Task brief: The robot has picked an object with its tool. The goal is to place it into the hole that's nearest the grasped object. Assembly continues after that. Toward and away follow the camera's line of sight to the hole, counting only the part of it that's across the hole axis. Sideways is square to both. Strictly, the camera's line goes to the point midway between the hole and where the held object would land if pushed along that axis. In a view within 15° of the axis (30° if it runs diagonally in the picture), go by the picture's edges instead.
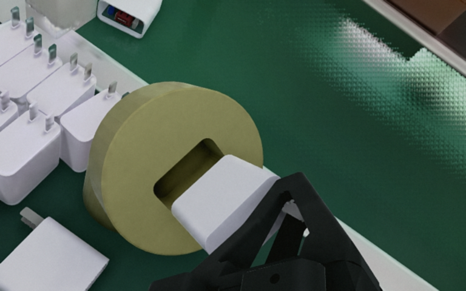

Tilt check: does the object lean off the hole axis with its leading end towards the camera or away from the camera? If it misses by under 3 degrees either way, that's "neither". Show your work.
Leading end at x=211, y=193
50 mm back along its center line: x=252, y=223
If it were straight, that would be at x=257, y=228
The difference has a component of 6.7 px towards the camera
At about 1.51 px/mm, that's 6.7 / 1.51 = 4.4 mm
Its rear end leans asin(4.4 / 50) = 5° that way, so its leading end points away from the camera
=> away
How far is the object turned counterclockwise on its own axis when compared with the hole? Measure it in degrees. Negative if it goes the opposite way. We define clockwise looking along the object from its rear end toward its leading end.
-1
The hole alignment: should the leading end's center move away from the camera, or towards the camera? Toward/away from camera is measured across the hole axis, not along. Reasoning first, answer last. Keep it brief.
Leading end at x=211, y=193, hole at x=191, y=175
Gap along the axis ≈ 27.7 mm
Pushed straight in, it lands at x=192, y=179
Its miss has a component of 3.8 px away from the camera
Scale that way ≈ 1.29 px/mm
Offset = 3.8 / 1.29 = 2.9 mm
=> towards
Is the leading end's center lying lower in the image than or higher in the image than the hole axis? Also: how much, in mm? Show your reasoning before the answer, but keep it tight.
Leading end at x=211, y=193, hole at x=191, y=175
Gap along the axis ≈ 27.7 mm
Pushed straight in, it lands at x=192, y=179
Its miss has a component of 2.9 px down in the image
Scale that way ≈ 1.52 px/mm
Offset = 2.9 / 1.52 = 1.9 mm
=> lower, 1.9 mm
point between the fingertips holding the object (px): x=297, y=188
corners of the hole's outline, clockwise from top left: x=149, y=188, x=208, y=133, x=230, y=162, x=174, y=216
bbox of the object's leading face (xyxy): [166, 150, 253, 237]
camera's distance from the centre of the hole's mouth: 25.7 cm
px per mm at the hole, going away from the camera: 1.3
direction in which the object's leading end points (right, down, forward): [-0.45, -0.18, 0.88]
